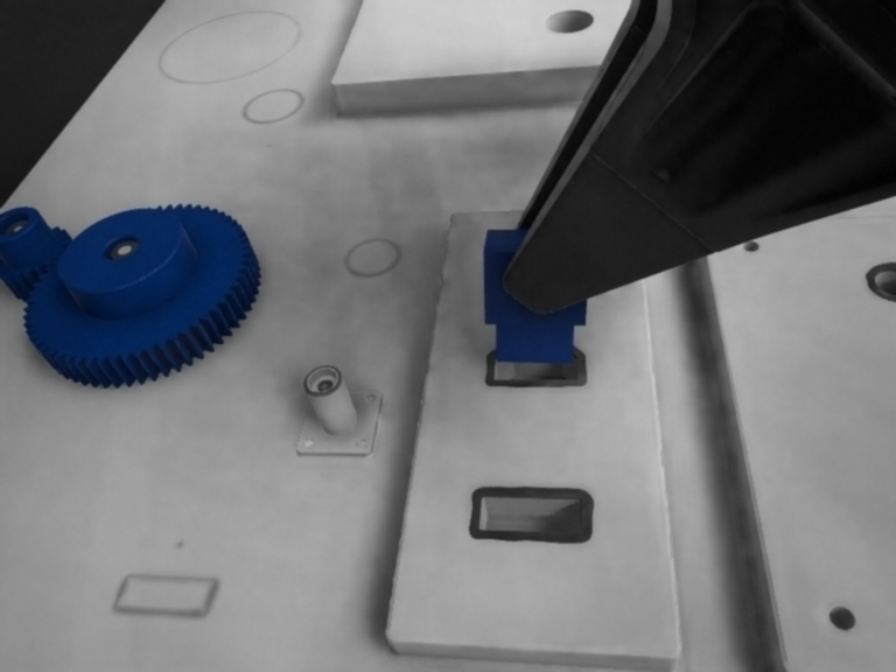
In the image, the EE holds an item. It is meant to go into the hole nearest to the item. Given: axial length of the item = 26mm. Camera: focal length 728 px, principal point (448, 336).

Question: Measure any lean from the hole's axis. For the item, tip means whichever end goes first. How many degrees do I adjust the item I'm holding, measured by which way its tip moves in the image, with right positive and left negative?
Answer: 4°

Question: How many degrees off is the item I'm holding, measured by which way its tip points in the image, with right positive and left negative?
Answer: -4°

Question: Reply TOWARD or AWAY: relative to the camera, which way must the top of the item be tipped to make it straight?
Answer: TOWARD
